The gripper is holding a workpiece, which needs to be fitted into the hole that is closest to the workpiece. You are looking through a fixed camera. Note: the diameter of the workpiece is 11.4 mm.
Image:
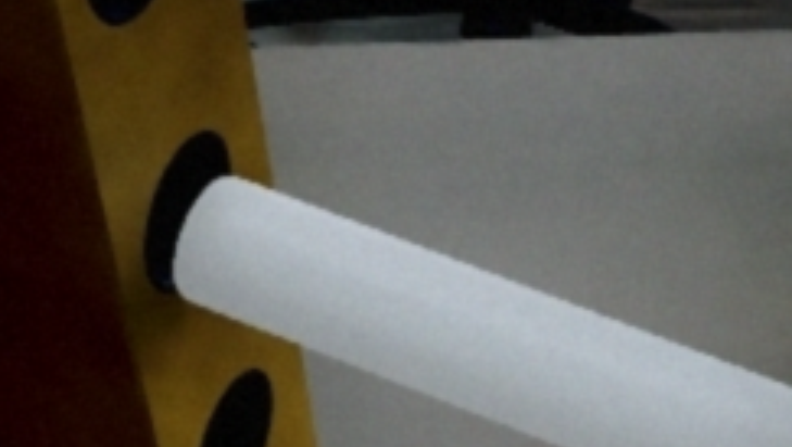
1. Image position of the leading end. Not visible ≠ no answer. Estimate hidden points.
x=204, y=235

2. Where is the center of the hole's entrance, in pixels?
x=188, y=211

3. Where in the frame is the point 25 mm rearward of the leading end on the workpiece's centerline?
x=460, y=334

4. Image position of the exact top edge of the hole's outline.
x=211, y=138

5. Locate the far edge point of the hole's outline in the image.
x=220, y=221

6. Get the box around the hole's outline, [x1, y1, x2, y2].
[148, 137, 227, 285]

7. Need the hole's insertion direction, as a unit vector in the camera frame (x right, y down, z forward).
[-0.91, -0.26, 0.32]

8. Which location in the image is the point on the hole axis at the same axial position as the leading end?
x=207, y=217

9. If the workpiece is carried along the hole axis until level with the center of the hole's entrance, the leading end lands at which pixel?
x=185, y=229

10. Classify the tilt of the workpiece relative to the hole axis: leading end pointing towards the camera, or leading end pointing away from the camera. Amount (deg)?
1° towards

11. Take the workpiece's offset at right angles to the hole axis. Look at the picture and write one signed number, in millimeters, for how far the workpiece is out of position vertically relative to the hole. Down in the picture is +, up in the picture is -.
+1.6 mm

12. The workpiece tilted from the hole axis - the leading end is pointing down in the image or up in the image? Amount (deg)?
4° up

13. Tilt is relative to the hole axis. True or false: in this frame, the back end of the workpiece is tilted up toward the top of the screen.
False

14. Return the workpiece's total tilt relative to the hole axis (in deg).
4
